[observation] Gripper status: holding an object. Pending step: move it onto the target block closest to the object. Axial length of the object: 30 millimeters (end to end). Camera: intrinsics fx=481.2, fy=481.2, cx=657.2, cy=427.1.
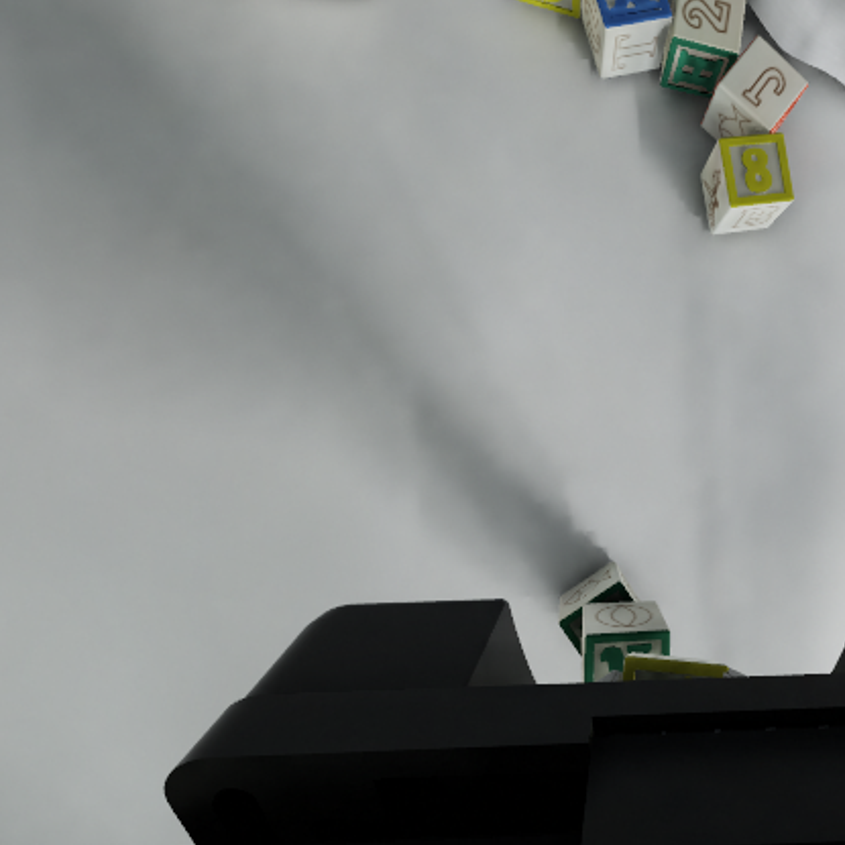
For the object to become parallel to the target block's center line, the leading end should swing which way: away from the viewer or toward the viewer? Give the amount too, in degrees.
25 deg toward

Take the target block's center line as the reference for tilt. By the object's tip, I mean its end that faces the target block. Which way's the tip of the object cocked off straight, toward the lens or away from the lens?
Away

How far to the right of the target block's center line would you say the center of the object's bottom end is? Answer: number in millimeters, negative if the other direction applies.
10.6

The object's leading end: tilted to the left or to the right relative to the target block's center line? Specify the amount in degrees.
3 deg right

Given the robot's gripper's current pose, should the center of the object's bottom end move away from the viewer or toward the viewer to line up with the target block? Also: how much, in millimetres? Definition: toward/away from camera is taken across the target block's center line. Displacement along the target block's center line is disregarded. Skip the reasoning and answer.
8.5 mm toward

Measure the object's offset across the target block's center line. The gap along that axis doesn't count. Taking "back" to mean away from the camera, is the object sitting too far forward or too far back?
too far back

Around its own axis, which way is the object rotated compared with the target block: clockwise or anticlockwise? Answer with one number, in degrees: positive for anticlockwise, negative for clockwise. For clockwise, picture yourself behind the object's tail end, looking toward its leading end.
-6

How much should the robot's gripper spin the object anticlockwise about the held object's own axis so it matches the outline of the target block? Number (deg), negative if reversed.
6
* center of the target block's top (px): x=627, y=675
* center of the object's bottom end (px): x=670, y=706
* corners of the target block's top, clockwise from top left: x=584, y=634, x=671, y=629, x=669, y=715, x=582, y=722
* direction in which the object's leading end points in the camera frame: [0.00, 0.40, 0.92]
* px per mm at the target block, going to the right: 3.0
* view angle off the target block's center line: 28 deg
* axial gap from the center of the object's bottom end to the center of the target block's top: 11.8 mm
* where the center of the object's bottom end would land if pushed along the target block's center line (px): x=663, y=687
